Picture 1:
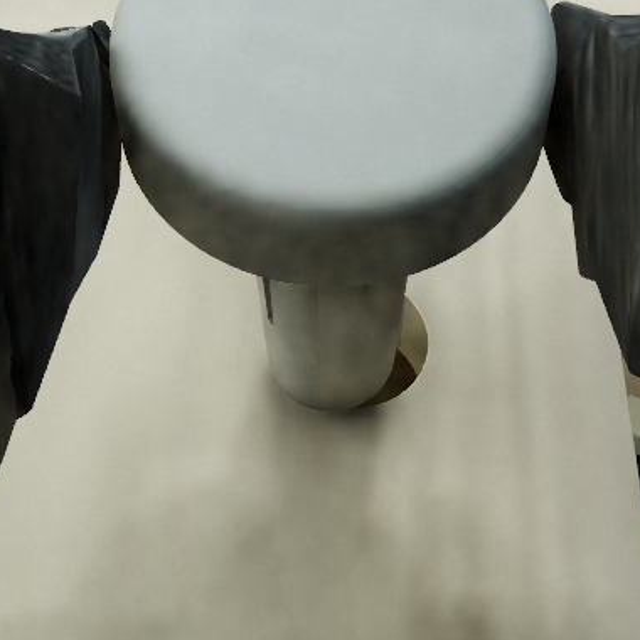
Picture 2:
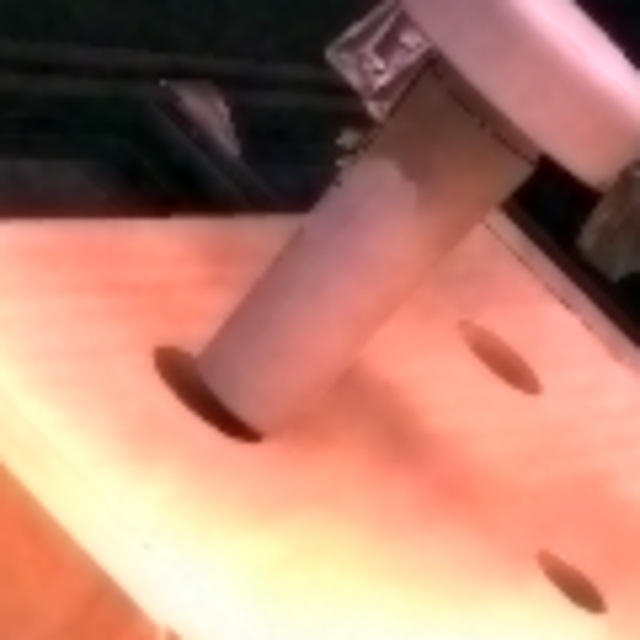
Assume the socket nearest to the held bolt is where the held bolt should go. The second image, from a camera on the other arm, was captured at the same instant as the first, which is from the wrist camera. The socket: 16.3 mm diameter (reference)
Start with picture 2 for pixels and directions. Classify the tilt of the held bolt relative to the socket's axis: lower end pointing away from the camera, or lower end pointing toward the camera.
Toward
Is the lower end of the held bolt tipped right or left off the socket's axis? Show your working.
Lower end at (237,400)
50 mm back along its center line: (527,57)
If it were straight, that would be at (508,49)
The difference has a component of 20.1 px right
At about 9.19 px/mm, that's 20.1 / 9.19 = 2.2 mm
Its back end leans asin(2.2 / 50) = 3° that way, so its lower end points left
=> Left
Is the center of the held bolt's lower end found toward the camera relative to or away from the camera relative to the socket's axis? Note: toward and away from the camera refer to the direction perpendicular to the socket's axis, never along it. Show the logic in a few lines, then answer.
Picture 2: lower end at (237,400), socket at (209,394)
Picture 1: lower end at (331,352), socket at (353,339)
Let g be the gap along the axis, d the offset away from picture 2's camera, and s the offset to the right in picture 2
s ≈ 3.0 mm
In picture 2 it looks 1.5 mm out along the axis: 0.94 g + 0.33 d = 1.5
In picture 1 it looks -1.5 mm out along the axis: 0.52 g - 0.8 d - 0.3 s = -1.5
Solving: g = 1.1 mm, d = 1.5 mm
=> Away
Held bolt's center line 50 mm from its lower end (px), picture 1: (334,68)
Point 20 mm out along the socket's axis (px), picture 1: (361,231)
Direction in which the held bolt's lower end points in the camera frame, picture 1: [-0.04, 0.62, 0.78]
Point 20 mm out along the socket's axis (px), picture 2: (312,259)
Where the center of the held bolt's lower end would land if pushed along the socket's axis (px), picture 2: (231,407)
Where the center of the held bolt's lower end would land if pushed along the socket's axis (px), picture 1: (330,357)
